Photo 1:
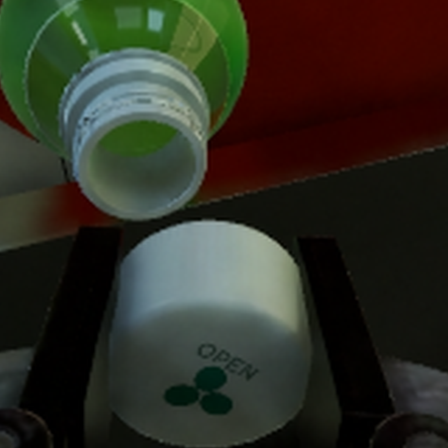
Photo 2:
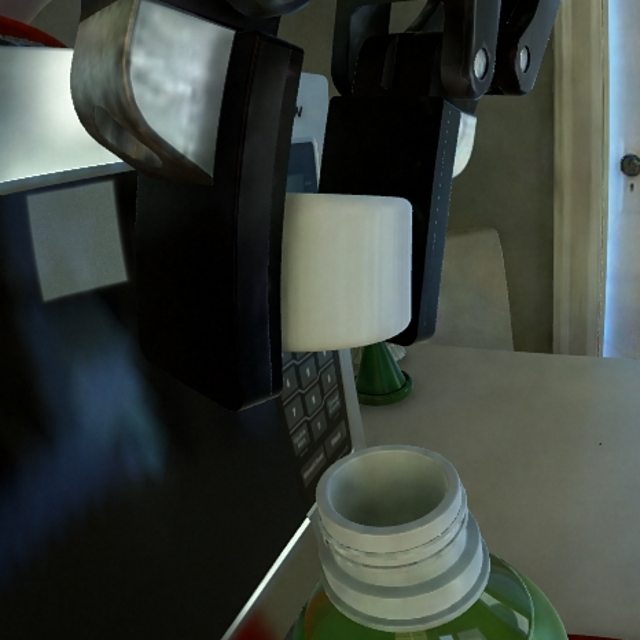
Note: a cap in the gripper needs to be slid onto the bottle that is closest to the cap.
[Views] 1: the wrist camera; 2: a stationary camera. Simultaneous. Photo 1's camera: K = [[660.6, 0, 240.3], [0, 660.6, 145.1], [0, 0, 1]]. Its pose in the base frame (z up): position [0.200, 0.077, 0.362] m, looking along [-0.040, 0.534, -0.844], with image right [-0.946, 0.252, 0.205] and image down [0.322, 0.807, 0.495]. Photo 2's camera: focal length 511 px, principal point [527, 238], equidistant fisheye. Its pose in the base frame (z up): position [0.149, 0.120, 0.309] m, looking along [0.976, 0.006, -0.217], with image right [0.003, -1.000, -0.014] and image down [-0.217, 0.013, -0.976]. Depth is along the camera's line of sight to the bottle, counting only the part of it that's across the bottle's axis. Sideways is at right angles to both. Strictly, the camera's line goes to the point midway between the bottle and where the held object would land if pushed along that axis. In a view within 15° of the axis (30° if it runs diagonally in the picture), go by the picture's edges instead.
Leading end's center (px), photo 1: [208, 293]
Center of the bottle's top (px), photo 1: [143, 168]
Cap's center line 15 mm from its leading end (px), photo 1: [207, 368]
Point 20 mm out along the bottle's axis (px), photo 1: [152, 231]
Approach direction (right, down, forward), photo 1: [-0.20, -0.50, 0.84]
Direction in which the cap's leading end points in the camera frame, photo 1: [-0.03, -0.50, 0.87]
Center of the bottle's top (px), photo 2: [386, 484]
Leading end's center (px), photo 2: [302, 324]
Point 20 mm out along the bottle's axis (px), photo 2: [369, 382]
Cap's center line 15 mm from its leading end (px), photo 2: [302, 212]
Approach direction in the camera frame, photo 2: [0.01, 0.98, 0.22]
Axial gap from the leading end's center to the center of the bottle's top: 32 mm
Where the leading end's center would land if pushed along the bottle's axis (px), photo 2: [341, 503]
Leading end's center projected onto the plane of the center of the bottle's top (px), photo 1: [182, 183]
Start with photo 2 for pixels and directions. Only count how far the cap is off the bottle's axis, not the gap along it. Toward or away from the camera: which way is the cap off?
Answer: Toward the camera
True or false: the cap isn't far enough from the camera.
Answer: True
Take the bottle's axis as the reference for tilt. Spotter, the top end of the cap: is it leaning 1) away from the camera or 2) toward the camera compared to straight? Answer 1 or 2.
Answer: 1
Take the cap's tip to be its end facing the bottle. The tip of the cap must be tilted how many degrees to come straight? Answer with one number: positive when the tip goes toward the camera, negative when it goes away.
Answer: -7°
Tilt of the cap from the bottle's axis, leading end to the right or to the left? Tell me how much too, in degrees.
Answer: Left, 7°
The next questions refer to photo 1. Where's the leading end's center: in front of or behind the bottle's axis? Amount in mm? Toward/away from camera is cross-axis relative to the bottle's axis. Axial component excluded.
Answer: Behind, 5 mm
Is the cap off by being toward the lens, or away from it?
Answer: Away from the lens, 5 mm.
